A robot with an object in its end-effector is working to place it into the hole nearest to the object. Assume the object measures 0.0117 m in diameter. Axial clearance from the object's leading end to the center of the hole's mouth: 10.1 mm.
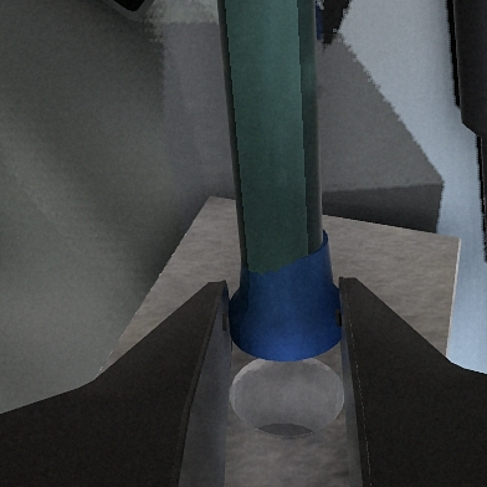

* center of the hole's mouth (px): [287, 392]
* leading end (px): [288, 330]
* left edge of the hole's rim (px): [229, 390]
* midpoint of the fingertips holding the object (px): [288, 301]
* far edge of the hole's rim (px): [290, 353]
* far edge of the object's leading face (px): [290, 294]
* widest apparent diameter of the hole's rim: 115 px
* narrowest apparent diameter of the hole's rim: 83 px
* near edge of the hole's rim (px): [284, 437]
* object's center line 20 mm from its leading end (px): [278, 154]
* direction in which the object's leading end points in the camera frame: [0.00, 0.87, 0.49]
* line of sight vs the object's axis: 51°
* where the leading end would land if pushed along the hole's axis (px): [283, 403]
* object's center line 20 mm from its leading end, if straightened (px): [299, 156]
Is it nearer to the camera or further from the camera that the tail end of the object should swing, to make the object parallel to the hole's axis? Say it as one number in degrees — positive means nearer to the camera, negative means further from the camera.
+1
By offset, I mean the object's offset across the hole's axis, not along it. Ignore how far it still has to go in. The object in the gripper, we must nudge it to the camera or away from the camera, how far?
Away from the camera, 1.6 mm.
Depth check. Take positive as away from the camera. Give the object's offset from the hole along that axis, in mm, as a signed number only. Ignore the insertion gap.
-1.6
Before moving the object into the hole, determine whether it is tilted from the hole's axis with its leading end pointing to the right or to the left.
right
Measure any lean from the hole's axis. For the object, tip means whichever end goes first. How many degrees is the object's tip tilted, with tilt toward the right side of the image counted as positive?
5°
